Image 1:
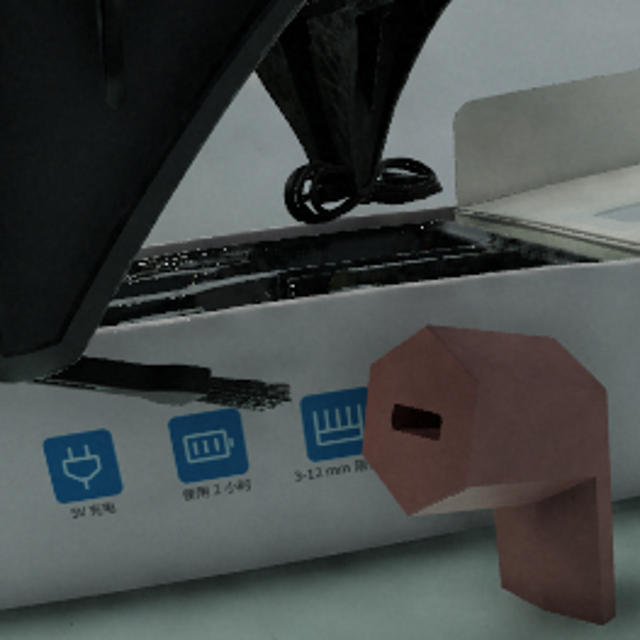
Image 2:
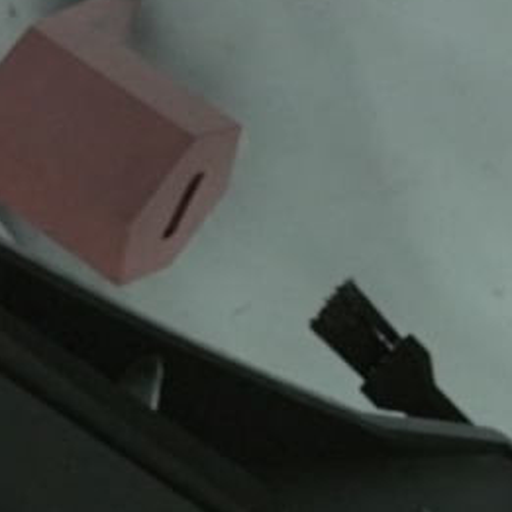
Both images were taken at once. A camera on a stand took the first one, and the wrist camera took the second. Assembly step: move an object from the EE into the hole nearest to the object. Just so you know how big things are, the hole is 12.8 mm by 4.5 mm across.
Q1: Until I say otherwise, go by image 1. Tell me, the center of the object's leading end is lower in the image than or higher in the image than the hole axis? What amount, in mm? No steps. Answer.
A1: Higher, 3.3 mm
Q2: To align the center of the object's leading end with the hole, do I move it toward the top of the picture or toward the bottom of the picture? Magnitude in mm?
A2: Down, 3.3 mm
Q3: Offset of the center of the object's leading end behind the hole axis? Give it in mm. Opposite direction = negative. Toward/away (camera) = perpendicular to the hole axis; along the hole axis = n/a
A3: -2.9
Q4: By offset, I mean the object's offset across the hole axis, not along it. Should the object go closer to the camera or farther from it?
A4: Farther
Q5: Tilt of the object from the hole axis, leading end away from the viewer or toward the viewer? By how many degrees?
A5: Toward, 10°
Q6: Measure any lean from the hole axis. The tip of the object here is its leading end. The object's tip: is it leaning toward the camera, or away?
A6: toward
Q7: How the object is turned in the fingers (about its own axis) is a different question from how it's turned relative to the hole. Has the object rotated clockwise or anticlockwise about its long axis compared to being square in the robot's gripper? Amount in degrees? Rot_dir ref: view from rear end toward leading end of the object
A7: Anticlockwise, 15°
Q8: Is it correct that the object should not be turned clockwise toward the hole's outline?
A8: No
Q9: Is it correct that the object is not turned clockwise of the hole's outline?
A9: Yes
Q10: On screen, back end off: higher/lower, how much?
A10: Higher, 6°
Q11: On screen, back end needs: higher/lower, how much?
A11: Lower, 6°
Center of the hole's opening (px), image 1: [415, 421]
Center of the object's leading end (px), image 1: [281, 398]
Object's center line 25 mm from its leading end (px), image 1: [110, 376]
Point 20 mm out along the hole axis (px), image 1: [314, 422]
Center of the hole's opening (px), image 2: [182, 206]
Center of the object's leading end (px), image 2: [324, 299]
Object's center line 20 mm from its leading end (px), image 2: [418, 397]
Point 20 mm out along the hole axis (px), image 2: [285, 277]
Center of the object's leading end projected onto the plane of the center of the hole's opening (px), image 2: [177, 197]
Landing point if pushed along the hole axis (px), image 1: [427, 401]
